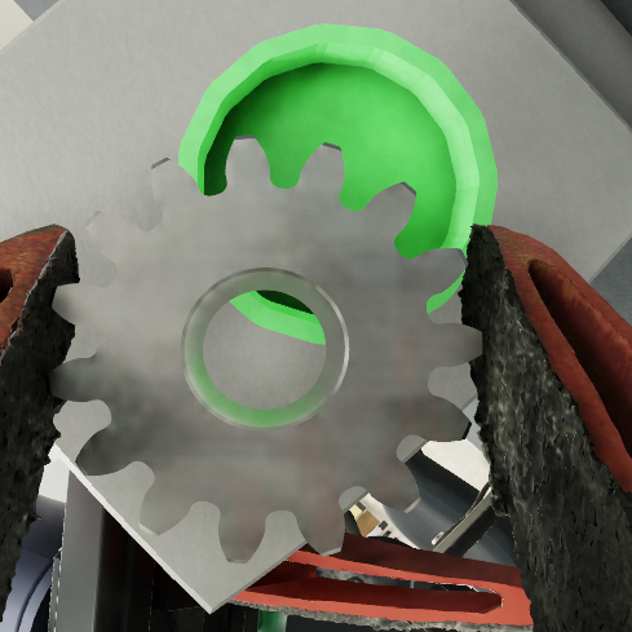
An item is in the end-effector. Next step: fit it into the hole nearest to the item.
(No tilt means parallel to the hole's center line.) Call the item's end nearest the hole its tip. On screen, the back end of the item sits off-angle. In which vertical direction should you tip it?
Down
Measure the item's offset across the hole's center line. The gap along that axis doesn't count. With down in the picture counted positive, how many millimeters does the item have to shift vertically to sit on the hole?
-22 mm
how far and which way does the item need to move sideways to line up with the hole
12 mm right
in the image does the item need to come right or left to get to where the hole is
right
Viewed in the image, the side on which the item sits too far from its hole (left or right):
Left
